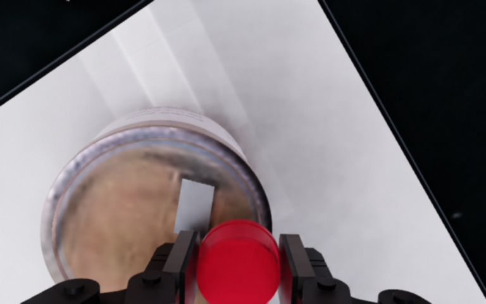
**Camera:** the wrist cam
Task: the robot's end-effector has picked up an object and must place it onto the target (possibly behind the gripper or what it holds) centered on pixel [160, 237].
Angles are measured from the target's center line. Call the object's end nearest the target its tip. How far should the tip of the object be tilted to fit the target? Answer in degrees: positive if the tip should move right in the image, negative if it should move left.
-8°
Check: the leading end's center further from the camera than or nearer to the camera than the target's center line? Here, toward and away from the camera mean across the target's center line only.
further
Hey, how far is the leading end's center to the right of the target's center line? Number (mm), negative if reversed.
28
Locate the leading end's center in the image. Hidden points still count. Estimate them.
(238, 256)
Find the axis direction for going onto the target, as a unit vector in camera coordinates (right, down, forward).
[-0.13, -0.25, 0.96]
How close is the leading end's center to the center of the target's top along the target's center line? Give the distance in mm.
7 mm
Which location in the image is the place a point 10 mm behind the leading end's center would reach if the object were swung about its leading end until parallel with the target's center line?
(242, 270)
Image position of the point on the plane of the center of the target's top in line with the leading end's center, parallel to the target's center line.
(236, 248)
